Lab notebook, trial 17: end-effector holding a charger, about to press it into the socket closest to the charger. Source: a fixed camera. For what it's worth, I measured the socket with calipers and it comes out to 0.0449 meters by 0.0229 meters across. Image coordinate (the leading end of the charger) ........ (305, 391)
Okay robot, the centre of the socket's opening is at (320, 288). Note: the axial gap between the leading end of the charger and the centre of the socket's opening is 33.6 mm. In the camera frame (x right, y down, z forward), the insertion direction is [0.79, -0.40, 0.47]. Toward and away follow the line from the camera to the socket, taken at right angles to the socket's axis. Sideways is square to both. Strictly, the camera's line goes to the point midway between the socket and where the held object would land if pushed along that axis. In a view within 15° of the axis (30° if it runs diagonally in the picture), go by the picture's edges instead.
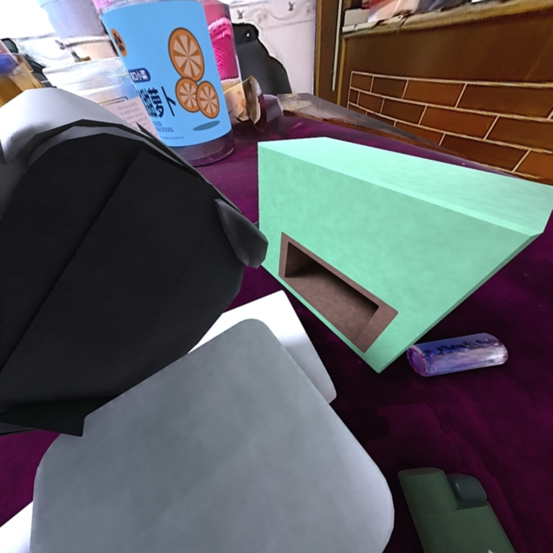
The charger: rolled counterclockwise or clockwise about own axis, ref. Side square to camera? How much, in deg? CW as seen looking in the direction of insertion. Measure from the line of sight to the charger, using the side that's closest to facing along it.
counterclockwise, 4.2°

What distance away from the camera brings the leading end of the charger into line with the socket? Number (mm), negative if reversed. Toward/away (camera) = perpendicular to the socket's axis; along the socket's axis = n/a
10.3

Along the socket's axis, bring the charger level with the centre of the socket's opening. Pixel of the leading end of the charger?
(374, 324)

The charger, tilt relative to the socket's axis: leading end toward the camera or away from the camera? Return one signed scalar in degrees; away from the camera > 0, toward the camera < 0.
-4.6

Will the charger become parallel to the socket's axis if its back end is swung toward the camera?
yes

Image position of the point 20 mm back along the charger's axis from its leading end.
(237, 454)

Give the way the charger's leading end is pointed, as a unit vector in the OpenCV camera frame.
[0.80, -0.44, 0.41]

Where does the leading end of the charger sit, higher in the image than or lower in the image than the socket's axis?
lower

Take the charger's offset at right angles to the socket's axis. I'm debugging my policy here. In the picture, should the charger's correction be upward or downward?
Upward
